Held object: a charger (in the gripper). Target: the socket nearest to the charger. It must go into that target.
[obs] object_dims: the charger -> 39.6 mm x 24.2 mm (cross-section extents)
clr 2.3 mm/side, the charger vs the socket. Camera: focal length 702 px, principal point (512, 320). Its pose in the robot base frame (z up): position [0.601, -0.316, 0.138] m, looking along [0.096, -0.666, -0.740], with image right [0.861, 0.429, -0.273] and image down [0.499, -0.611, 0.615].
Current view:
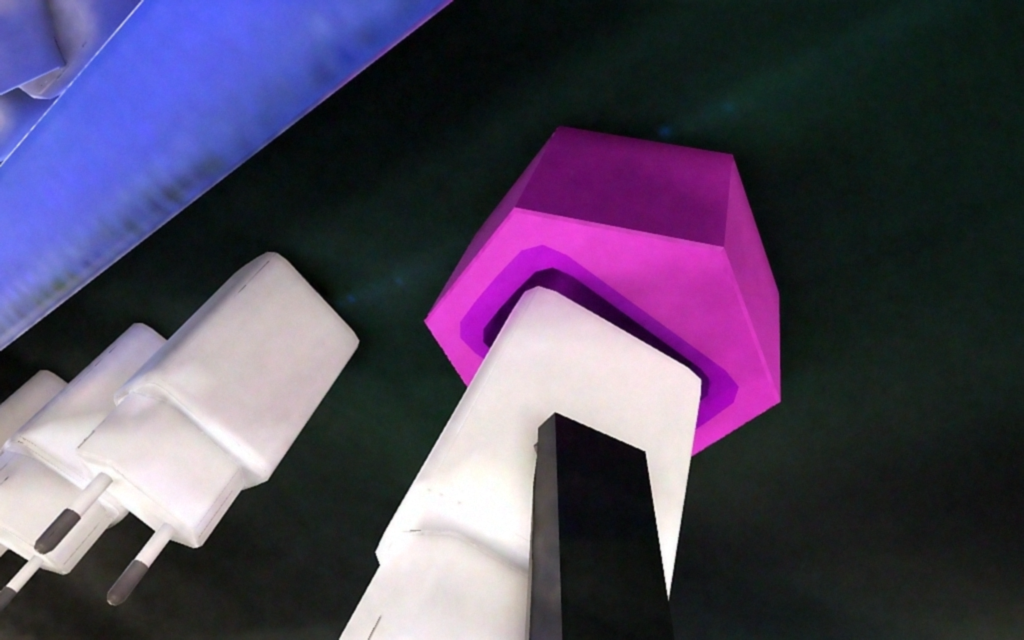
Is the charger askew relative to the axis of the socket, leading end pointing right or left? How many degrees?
right, 3 deg
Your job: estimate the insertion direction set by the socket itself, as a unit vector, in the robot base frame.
[0.00, 0.00, -1.00]
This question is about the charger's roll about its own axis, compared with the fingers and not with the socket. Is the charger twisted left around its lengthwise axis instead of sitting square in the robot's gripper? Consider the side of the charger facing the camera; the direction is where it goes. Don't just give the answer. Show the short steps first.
Across its leading end, its midline runs from (508, 317) to (679, 415)
Square in the fingers, that would run from (514, 308) to (670, 423)
So it's rolled about 8° left
Final answer: yes
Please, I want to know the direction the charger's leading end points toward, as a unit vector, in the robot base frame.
[0.07, -0.05, -1.00]
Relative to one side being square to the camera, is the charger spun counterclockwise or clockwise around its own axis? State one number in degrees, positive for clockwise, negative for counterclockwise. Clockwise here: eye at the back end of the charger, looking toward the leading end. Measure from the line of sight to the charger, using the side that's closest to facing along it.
13
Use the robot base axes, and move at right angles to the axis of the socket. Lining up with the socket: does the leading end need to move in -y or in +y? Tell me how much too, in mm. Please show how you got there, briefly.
Move right ≈ -0.3 mm, along [0.94, 0.33, 0.00]
Move away from the camera ≈ 2.0 mm, along [0.33, -0.94, 0.00]
y: -0.3 × 0.33 + 2.0 × -0.94 = -2.0 mm
Final answer: -y, 2.0 mm
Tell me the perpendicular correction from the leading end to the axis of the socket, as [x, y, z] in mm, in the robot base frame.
[0.3, -2.0, 0.0]
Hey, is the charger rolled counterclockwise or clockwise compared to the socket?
counterclockwise
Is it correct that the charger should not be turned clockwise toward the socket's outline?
No
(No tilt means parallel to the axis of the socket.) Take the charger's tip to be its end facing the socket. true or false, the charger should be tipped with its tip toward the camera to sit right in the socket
true
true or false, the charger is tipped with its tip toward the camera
false
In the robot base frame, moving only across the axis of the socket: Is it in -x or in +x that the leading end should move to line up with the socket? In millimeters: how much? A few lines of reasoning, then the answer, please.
Move right ≈ -0.3 mm, along [0.94, 0.33, 0.00]
Move away from the camera ≈ 2.0 mm, along [0.33, -0.94, 0.00]
x: -0.3 × 0.94 + 2.0 × 0.33 = 0.4 mm
Final answer: +x, 0.4 mm
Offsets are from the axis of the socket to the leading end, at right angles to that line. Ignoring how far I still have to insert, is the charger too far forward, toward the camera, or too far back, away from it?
It's too far forward.
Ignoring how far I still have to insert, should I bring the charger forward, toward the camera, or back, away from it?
I should bring it back.
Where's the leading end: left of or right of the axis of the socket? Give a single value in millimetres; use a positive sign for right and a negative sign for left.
0.3
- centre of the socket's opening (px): (593, 361)
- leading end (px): (593, 366)
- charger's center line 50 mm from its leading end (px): (518, 572)
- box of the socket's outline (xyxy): [472, 257, 724, 448]
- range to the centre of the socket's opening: 14.6 cm
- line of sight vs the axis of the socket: 43 deg
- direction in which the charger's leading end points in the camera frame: [0.31, -0.55, 0.78]
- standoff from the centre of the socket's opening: 3.6 mm
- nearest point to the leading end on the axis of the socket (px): (590, 373)
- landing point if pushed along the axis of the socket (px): (597, 354)
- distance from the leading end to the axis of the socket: 2.0 mm
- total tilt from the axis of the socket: 5 deg
